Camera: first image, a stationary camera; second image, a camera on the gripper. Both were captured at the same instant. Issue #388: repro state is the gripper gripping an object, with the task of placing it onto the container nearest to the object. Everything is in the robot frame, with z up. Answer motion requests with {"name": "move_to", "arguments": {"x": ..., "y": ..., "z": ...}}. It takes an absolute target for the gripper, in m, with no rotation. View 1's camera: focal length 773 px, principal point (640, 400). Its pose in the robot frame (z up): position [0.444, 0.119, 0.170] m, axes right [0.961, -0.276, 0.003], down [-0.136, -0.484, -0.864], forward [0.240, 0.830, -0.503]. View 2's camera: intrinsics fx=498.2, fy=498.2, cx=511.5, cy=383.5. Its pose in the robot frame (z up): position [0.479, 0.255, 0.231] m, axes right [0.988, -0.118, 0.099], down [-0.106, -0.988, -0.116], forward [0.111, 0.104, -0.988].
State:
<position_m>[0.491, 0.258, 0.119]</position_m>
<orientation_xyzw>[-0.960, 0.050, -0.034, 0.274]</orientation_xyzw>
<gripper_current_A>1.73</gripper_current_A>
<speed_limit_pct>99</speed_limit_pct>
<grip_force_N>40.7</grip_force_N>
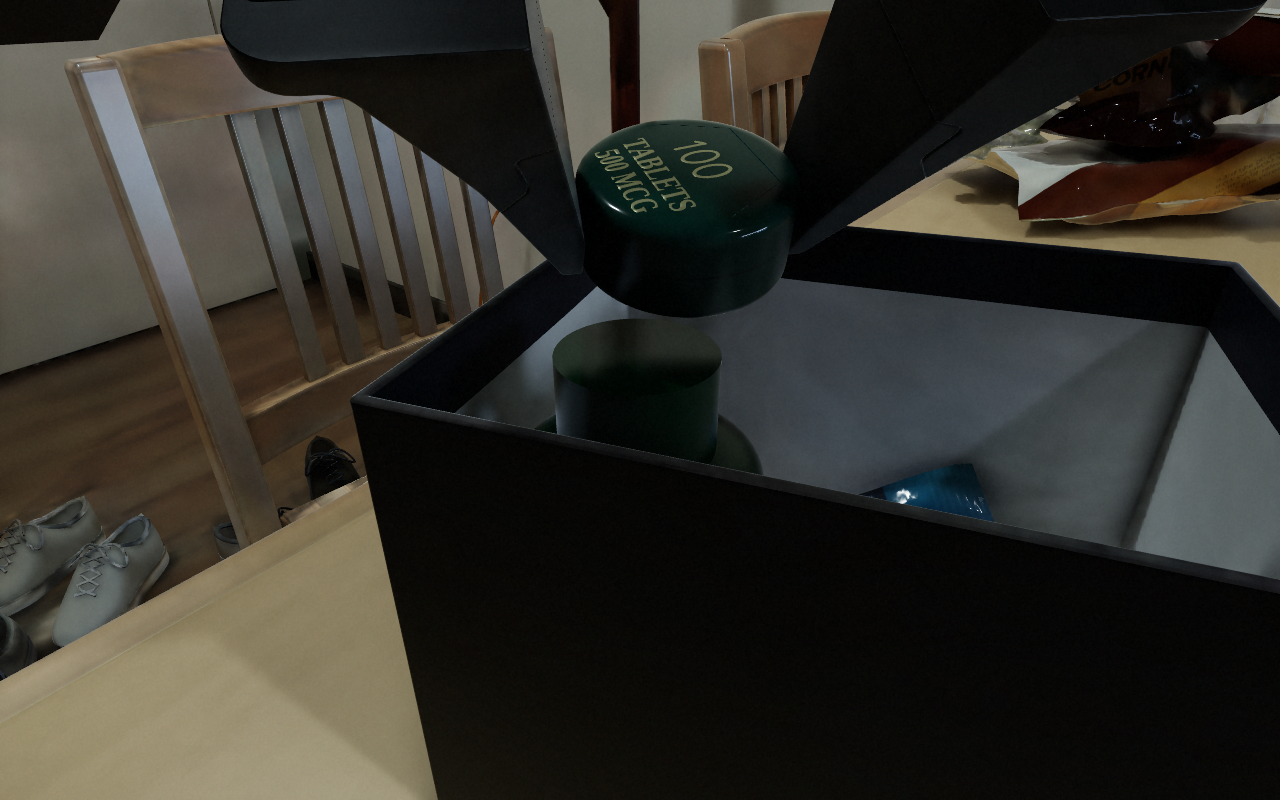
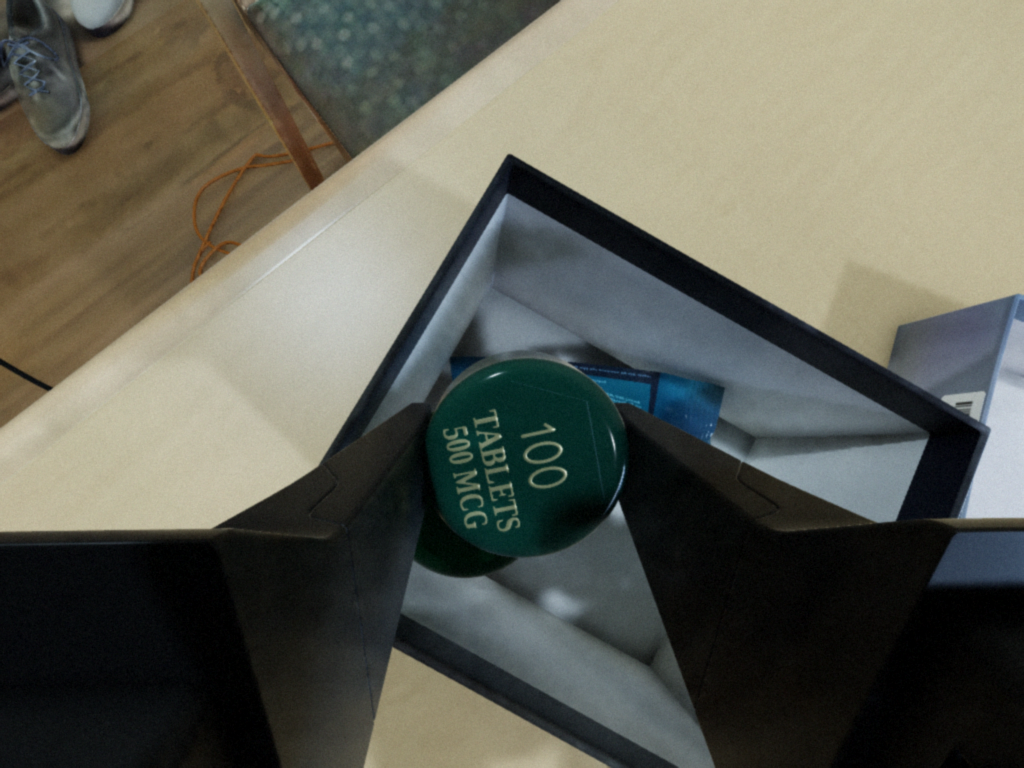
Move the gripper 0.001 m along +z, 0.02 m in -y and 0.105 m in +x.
{"name": "move_to", "arguments": {"x": 0.596, "y": 0.238, "z": 0.120}}
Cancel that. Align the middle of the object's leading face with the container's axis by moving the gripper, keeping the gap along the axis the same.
{"name": "move_to", "arguments": {"x": 0.478, "y": 0.245, "z": 0.119}}
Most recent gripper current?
1.73 A
